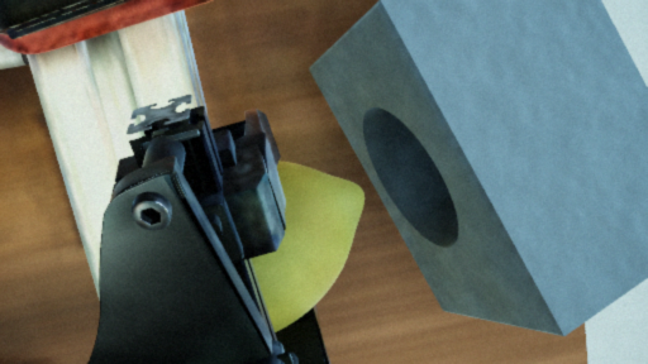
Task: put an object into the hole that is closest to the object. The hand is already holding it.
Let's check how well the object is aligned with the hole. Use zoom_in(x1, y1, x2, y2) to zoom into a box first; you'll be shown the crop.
zoom_in(220, 30, 510, 320)
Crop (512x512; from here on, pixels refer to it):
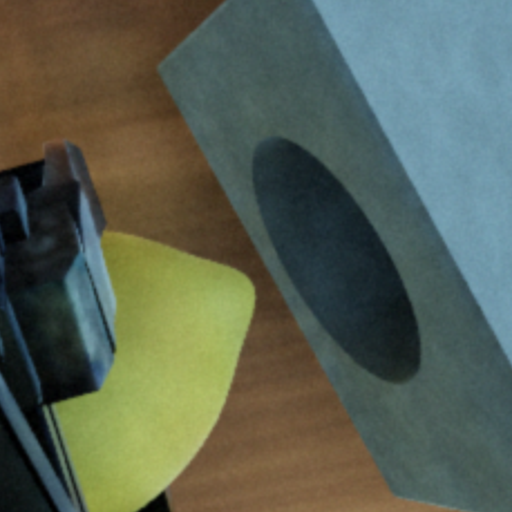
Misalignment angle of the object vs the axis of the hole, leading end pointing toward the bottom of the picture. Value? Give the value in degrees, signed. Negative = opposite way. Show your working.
Leading end at (252, 283)
10 mm back along its center line: (186, 317)
If it were straight, that would be at (190, 320)
The difference has a component of 4.7 px toward the top of the picture
At about 7.44 px/mm, that's 4.7 / 7.44 = 0.6 mm
Its tail end leans asin(0.6 / 10) = 3° that way, so its leading end points toward the bottom of the picture
Final answer: 3
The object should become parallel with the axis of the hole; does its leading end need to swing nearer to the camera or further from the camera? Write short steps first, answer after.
Leading end at (252, 283)
10 mm back along its center line: (186, 317)
If it were straight, that would be at (190, 320)
The difference has a component of 3.4 px further from the camera
At about 1.78 px/mm, that's 3.4 / 1.78 = 1.9 mm
Its tail end leans asin(1.9 / 10) = 11° that way, so its leading end points nearer to the camera
Final answer: Further
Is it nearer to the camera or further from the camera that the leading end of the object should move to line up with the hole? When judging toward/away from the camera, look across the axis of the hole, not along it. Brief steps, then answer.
Leading end at (252, 283), hole at (331, 262)
Gap along the axis ≈ 12.4 mm
Pushed straight in, it lands at (326, 240)
Its miss has a component of 7.0 px nearer to the camera
Scale that way ≈ 2.51 px/mm
Offset = 7.0 / 2.51 = 2.8 mm
Final answer: Further
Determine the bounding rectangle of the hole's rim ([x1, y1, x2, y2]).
[251, 136, 420, 384]
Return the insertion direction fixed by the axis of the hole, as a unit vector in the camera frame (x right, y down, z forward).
[0.84, -0.48, 0.25]
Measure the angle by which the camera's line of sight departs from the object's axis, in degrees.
84 degrees
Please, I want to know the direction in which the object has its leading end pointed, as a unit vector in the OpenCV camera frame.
[0.89, -0.45, 0.06]
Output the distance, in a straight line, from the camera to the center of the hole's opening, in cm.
19.4 cm
